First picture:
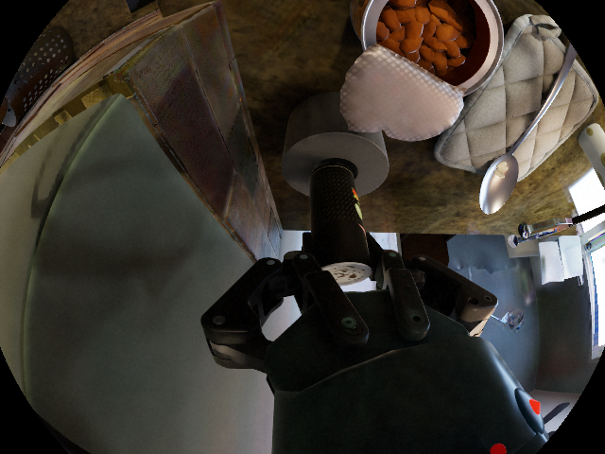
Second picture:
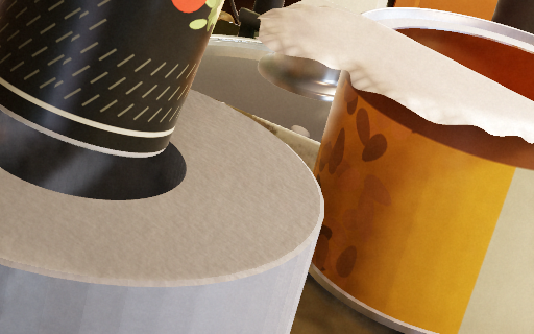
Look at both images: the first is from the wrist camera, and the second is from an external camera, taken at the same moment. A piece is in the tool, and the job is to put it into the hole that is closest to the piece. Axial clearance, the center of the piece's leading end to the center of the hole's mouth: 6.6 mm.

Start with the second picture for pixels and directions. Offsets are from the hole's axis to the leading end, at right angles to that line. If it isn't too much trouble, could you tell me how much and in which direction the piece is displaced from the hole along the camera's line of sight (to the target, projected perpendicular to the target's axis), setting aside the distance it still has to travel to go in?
1.3 mm away from the camera
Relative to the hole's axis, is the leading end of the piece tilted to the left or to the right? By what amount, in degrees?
left, 9°
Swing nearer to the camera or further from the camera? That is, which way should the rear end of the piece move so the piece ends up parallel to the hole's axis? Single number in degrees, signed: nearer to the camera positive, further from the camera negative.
7
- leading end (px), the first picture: (331,179)
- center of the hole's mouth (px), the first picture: (335,172)
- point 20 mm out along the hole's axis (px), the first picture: (335,191)
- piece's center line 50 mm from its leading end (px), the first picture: (337,225)
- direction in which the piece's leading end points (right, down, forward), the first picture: [-0.02, -0.82, 0.57]
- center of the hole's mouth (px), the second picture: (82,147)
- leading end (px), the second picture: (71,111)
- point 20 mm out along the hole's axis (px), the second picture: (101,53)
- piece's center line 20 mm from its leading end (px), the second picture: (106,16)
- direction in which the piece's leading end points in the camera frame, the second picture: [-0.38, 0.88, 0.27]
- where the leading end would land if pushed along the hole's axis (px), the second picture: (65,141)
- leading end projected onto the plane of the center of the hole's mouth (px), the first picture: (331,173)
